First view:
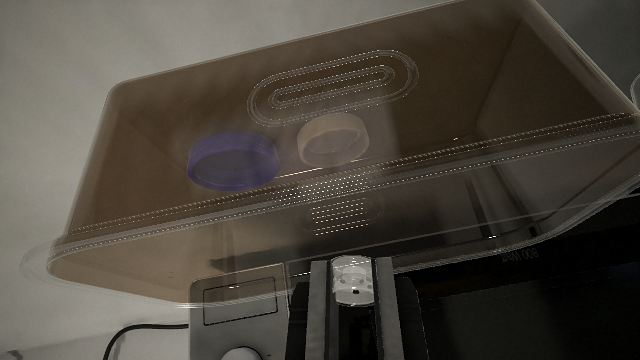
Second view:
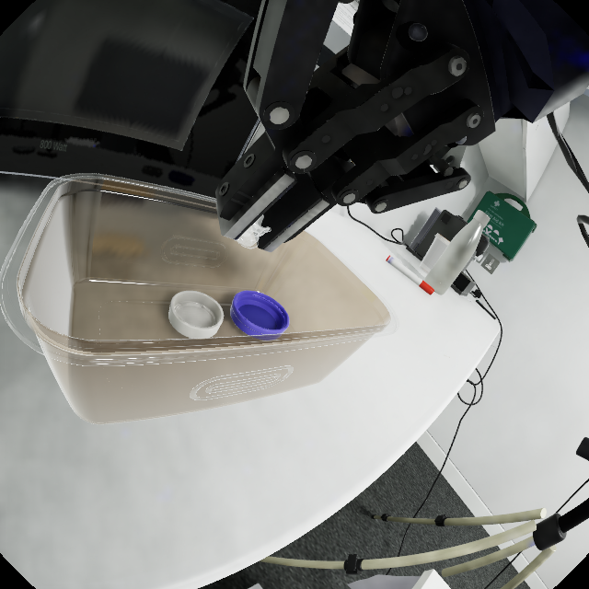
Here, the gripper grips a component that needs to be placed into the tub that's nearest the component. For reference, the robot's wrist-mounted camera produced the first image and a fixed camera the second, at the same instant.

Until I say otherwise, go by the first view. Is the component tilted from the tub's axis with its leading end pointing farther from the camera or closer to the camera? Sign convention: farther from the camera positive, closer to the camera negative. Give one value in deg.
+13
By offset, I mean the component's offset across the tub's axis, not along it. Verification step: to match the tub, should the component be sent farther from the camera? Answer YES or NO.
NO
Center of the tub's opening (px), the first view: [352, 253]
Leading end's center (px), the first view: [354, 264]
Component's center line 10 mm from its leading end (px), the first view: [353, 292]
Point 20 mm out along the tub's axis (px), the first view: [364, 313]
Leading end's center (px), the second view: [239, 233]
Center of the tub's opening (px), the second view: [239, 244]
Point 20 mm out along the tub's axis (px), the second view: [259, 204]
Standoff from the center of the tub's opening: 3.1 mm
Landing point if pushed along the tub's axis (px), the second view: [236, 239]
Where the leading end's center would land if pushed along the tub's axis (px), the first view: [352, 256]
